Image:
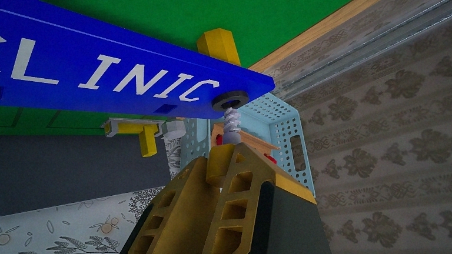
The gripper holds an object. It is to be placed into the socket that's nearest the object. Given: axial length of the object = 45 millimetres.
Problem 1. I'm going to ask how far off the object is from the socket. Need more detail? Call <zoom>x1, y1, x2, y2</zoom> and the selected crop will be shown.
<zoom>180, 60, 280, 160</zoom>
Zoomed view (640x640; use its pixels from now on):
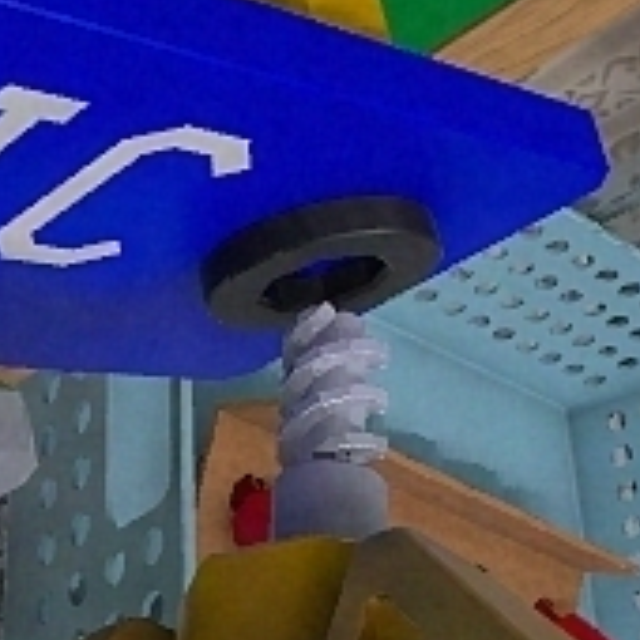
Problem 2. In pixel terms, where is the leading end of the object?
(336, 326)
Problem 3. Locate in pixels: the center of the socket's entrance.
(325, 284)
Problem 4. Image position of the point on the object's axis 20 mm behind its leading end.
(329, 512)
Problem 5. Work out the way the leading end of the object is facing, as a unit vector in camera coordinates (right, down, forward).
[0.04, -0.87, 0.50]
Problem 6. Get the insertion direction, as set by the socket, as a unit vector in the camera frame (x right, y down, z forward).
[-0.23, -0.94, 0.25]
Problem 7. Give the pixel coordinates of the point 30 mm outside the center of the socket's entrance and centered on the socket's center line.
(401, 578)
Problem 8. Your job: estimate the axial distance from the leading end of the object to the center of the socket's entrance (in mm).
5.4
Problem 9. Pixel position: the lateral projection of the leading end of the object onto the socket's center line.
(338, 335)
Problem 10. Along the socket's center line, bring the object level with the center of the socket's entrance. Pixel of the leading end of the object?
(322, 274)
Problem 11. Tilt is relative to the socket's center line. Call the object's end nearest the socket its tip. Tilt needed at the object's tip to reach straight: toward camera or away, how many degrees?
Toward, 17.4°
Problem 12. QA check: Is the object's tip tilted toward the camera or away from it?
The tip is tilted 17.4° away from the camera.
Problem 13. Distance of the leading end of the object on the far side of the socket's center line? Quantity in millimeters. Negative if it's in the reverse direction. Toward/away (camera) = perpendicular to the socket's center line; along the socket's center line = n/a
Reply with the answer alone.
-3.0
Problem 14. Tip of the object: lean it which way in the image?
Left
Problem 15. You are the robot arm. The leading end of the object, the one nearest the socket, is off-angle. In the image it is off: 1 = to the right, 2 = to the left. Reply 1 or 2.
1
